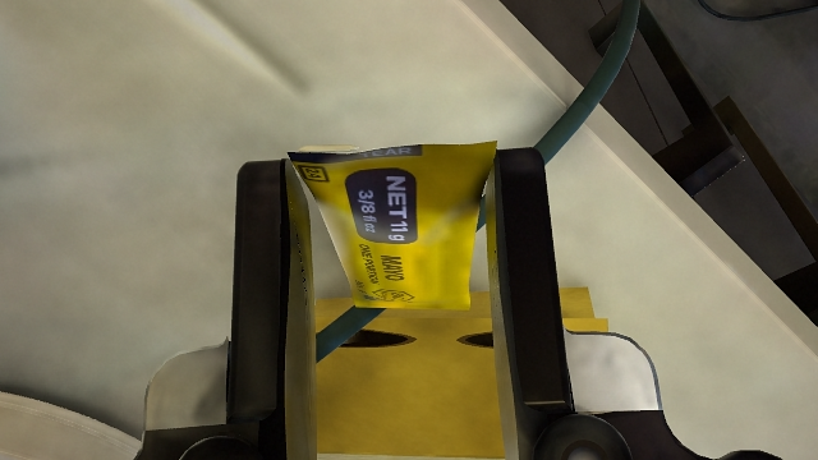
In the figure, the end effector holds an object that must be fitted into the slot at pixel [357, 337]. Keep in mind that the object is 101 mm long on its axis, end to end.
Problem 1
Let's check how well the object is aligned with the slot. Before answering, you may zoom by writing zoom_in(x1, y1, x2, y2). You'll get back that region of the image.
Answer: zoom_in(200, 30, 610, 440)
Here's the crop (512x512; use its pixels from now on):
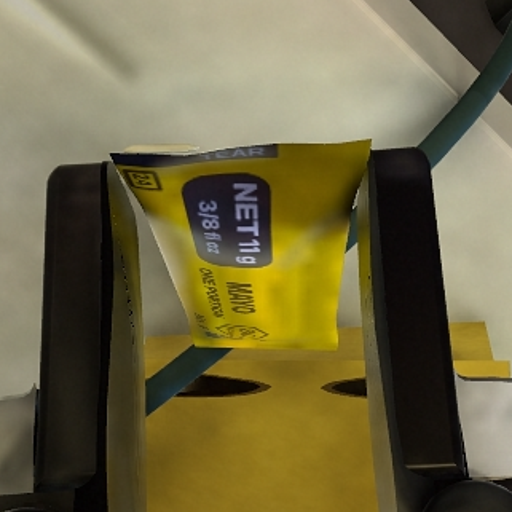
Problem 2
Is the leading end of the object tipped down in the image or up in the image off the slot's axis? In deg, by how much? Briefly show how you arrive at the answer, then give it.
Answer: Leading end at (265, 347)
50 mm back along its center line: (256, 275)
If it were straight, that would be at (222, 256)
The difference has a component of 19.2 px down in the image
At about 5.86 px/mm, that's 19.2 / 5.86 = 3.3 mm
Its rear end leans asin(3.3 / 50) = 4° that way, so its leading end points up in the image
So: up, 4°
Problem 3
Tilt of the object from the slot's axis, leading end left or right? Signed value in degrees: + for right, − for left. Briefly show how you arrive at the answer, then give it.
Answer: Leading end at (265, 347)
50 mm back along its center line: (256, 275)
If it were straight, that would be at (222, 256)
The difference has a component of 34.0 px right
At about 6.23 px/mm, that's 34.0 / 6.23 = 5.5 mm
Its rear end leans asin(5.5 / 50) = 6° that way, so its leading end points left
So: -6
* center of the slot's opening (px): (196, 385)
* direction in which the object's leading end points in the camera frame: [0.03, 0.32, 0.95]
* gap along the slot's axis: 29.5 mm
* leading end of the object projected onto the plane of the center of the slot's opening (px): (283, 384)
